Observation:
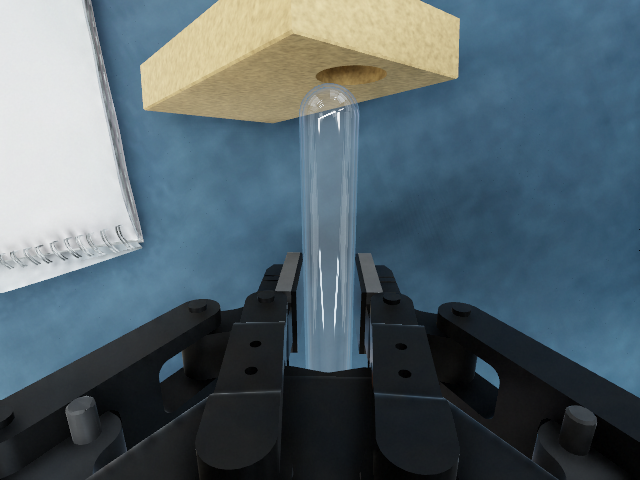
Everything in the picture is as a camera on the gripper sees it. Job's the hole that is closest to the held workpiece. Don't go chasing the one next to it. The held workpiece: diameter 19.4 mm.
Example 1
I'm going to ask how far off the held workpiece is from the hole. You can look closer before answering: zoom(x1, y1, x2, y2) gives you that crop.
zoom(170, 0, 460, 290)
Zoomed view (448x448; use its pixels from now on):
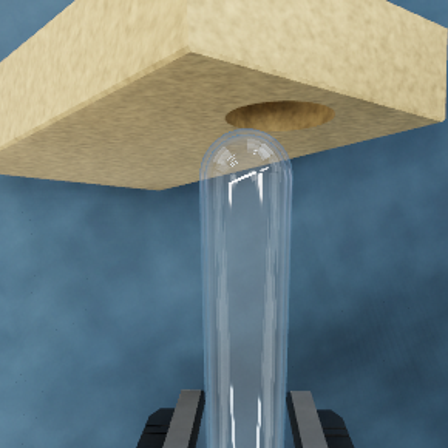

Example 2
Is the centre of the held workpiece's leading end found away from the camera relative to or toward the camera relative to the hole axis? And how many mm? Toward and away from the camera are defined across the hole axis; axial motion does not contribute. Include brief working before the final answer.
Leading end at (246, 128), hole at (279, 117)
Gap along the axis ≈ 0.9 mm
Pushed straight in, it lands at (245, 123)
Its miss has a component of 5.1 px away from the camera
Scale that way ≈ 1.35 px/mm
Offset = 5.1 / 1.35 = 3.8 mm
So: away, 3.8 mm

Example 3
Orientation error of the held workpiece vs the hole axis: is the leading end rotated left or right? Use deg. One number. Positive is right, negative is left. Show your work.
Leading end at (246, 128)
50 mm back along its center line: (245, 357)
If it were straight, that would be at (249, 374)
The difference has a component of 5.4 px left
At about 4.49 px/mm, that's 5.4 / 4.49 = 1.2 mm
Its rear end leans asin(1.2 / 50) = 1° that way, so its leading end points right
So: 1

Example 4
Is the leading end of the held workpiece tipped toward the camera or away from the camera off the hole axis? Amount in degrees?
toward, 16°

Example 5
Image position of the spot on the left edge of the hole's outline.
(224, 119)

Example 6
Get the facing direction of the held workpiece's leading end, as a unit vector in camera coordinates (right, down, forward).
[-0.01, -0.92, -0.40]
